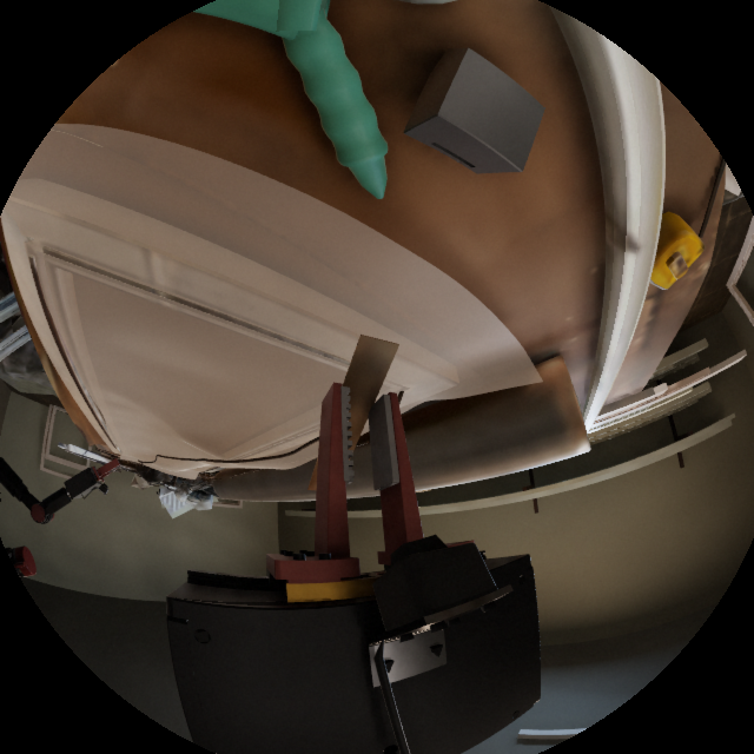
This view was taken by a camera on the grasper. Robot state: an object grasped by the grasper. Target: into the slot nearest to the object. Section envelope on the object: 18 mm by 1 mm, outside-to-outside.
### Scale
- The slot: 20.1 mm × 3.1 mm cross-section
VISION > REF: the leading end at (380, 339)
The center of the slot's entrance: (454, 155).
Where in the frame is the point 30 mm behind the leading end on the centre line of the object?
(358, 396)
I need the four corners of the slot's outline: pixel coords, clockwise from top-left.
(430, 143), (434, 142), (476, 167), (471, 167)
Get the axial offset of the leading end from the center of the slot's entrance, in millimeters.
83.6 mm
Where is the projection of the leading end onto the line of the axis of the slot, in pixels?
(380, 339)
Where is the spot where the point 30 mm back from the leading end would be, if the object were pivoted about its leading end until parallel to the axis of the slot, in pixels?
(358, 396)
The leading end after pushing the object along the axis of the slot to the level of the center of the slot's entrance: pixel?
(454, 155)
